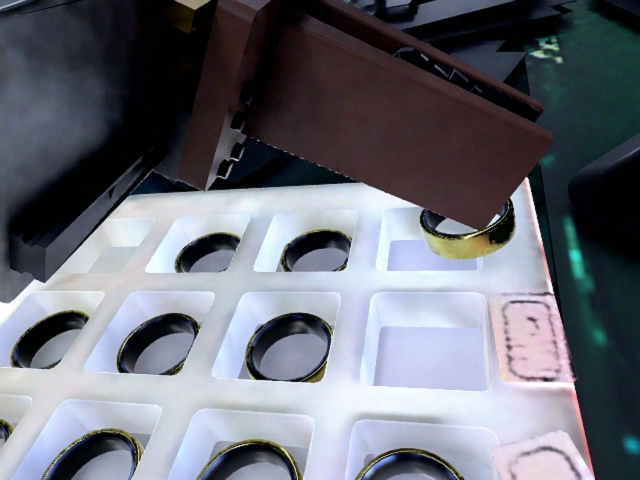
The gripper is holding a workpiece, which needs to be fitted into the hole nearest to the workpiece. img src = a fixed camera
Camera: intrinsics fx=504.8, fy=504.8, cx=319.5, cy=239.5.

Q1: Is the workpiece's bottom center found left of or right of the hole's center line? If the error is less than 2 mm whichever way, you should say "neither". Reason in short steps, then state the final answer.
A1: Bottom at [469, 232], hole at [429, 236]
Gap along the axis ≈ 4.8 mm
Pushed straight in, it lands at [469, 246]
Its miss has a component of 39.6 px right
Scale that way ≈ 3.75 px/mm
Offset = 39.6 / 3.75 = 10.6 mm
So: Right
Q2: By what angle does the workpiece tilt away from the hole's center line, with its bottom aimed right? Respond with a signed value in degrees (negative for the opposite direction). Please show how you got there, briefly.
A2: Bottom at [469, 232]
10 mm back along its center line: [462, 201]
If it were straight, that would be at [469, 201]
The difference has a component of 6.4 px left
At about 4.14 px/mm, that's 6.4 / 4.14 = 1.5 mm
Its rear end leans asin(1.5 / 10) = 9° that way, so its bottom points right
So: 9
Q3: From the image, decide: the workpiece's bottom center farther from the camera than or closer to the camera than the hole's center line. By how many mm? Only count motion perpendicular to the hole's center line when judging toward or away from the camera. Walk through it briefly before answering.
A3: Bottom at [469, 232], hole at [429, 236]
Gap along the axis ≈ 4.8 mm
Pushed straight in, it lands at [469, 246]
Its miss has a component of 11.0 px closer to the camera
Scale that way ≈ 2.37 px/mm
Offset = 11.0 / 2.37 = 4.6 mm
So: 4.6 mm closer
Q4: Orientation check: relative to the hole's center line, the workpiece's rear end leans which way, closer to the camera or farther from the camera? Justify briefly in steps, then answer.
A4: If it were straight, the workpiece would be seen about 50° from end-on
It's seen about 54° from end-on
Its rear end leans 54 - 50 = 4° farther from the camera, so its bottom points closer to the camera
So: Farther
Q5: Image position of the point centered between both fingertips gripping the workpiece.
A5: [508, 165]
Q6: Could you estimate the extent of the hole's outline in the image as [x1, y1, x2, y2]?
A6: [376, 205, 482, 270]
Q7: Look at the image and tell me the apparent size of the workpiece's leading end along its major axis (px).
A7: 93
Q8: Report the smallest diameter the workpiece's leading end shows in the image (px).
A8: 52
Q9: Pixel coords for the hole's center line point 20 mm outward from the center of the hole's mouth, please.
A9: [425, 176]
